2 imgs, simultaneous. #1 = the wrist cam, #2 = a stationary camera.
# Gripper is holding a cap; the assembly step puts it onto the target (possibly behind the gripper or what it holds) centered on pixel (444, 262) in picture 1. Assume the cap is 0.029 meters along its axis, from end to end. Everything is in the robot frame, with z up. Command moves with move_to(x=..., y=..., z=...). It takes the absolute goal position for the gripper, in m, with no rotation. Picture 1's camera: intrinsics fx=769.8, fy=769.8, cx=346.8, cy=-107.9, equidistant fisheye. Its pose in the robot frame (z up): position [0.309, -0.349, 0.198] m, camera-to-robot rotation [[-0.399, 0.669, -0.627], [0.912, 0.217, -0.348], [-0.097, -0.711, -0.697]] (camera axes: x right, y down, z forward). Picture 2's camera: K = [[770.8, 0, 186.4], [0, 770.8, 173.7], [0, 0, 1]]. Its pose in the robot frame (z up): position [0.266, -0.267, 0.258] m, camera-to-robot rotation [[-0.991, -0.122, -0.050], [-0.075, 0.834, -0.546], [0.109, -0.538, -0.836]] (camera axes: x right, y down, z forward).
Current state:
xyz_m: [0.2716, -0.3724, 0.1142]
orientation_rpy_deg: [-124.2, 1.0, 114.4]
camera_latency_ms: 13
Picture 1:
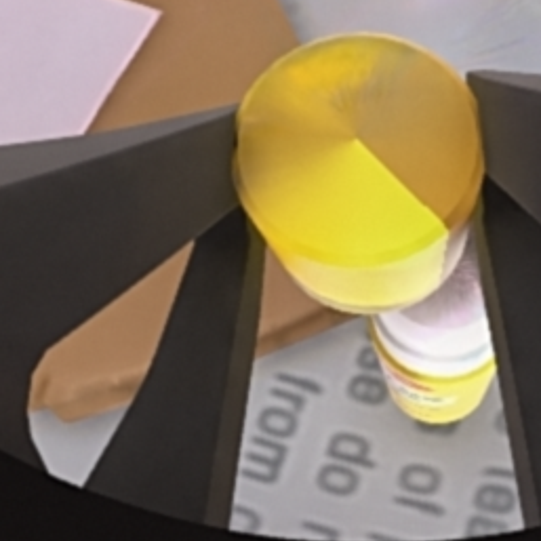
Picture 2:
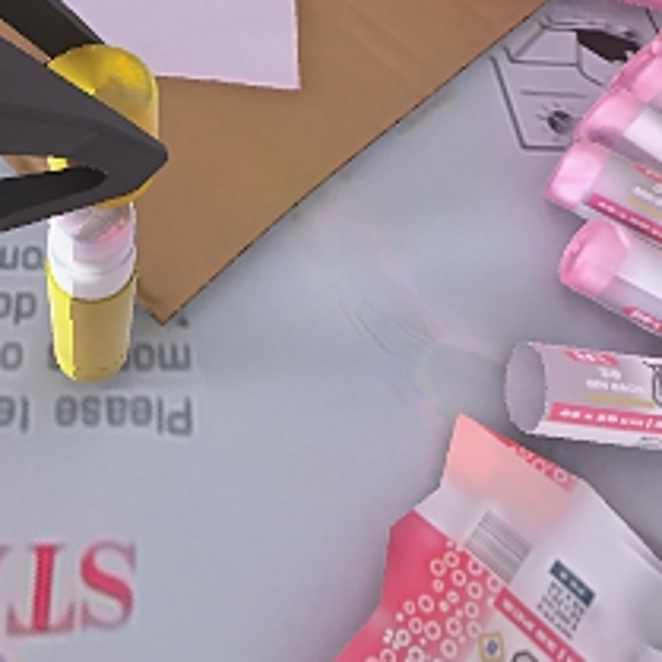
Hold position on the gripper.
move_to(x=0.2716, y=-0.3724, z=0.1142)

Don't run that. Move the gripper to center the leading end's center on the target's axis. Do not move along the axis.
move_to(x=0.2727, y=-0.3615, z=0.1142)
